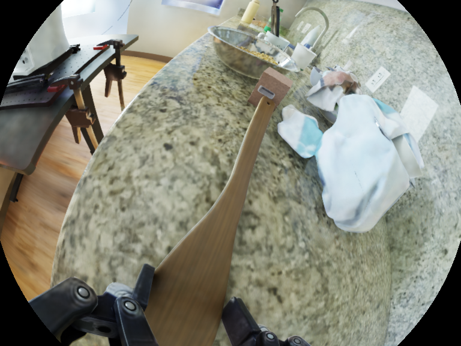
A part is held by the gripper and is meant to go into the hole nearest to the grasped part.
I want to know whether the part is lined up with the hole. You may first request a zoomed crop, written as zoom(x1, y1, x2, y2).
zoom(210, 70, 310, 170)
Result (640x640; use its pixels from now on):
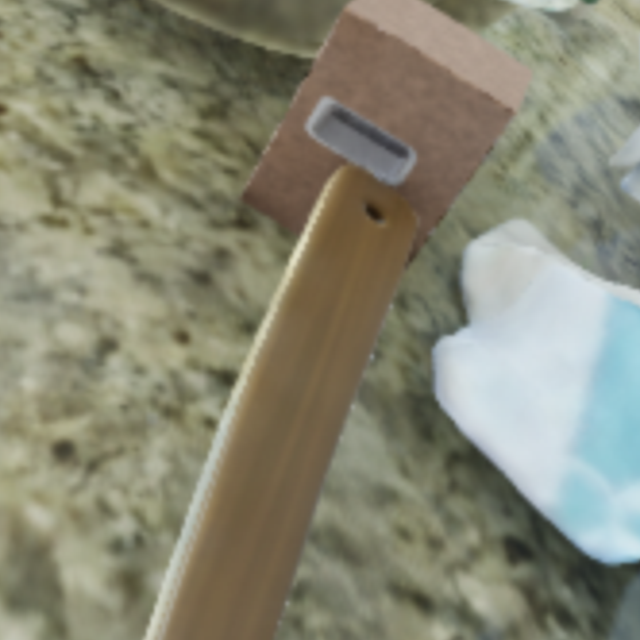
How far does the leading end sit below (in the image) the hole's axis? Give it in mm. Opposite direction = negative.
9.9
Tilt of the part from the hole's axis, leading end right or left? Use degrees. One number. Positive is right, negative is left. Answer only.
-4
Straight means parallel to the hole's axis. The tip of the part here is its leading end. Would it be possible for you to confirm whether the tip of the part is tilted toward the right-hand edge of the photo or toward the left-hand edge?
It is tilted toward the left-hand edge.
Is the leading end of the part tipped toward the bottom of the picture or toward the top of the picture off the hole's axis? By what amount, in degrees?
up, 3°
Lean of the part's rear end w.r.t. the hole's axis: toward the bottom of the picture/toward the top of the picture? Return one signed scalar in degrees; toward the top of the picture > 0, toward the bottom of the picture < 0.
-3
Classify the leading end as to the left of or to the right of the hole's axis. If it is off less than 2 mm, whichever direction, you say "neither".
right
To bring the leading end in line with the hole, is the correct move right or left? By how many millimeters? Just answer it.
left, 7.4 mm
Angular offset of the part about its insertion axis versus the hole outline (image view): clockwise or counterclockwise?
clockwise
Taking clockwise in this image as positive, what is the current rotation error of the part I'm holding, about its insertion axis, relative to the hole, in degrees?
+9°
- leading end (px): [376, 193]
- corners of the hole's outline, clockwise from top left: [328, 99], [413, 152], [392, 184], [308, 132]
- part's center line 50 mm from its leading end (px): [339, 289]
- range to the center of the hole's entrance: 28.7 cm
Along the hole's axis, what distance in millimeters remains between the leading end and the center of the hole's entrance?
Unclear from this far: roughly 0 to 18 mm. A closer look would settle it.
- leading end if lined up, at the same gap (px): [352, 153]
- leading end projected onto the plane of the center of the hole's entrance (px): [383, 181]
